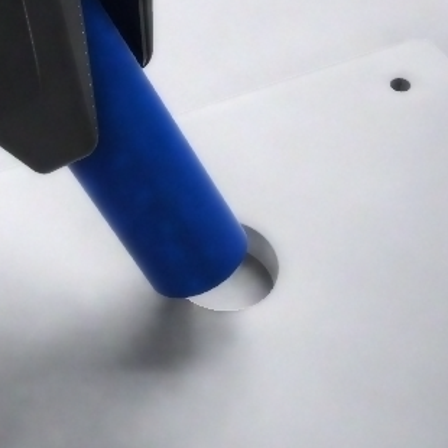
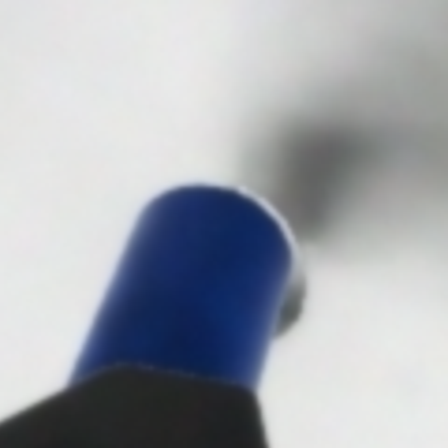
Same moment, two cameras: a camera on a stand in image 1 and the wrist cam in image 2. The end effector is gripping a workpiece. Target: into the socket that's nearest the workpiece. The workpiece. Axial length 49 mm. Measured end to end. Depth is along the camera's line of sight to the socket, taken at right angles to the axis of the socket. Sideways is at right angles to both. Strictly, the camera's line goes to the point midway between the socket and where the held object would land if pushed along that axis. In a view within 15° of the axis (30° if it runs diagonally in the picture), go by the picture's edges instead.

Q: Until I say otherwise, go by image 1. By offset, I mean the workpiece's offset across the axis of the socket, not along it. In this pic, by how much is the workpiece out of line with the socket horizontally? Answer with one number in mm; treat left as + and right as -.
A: +3 mm
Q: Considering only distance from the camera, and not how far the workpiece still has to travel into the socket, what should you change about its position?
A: Move it farther from the camera
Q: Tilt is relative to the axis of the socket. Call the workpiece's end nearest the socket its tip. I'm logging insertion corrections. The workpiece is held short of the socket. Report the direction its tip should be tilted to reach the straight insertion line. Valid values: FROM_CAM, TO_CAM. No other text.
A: FROM_CAM
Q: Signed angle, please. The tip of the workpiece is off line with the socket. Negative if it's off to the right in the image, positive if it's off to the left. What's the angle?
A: -28°
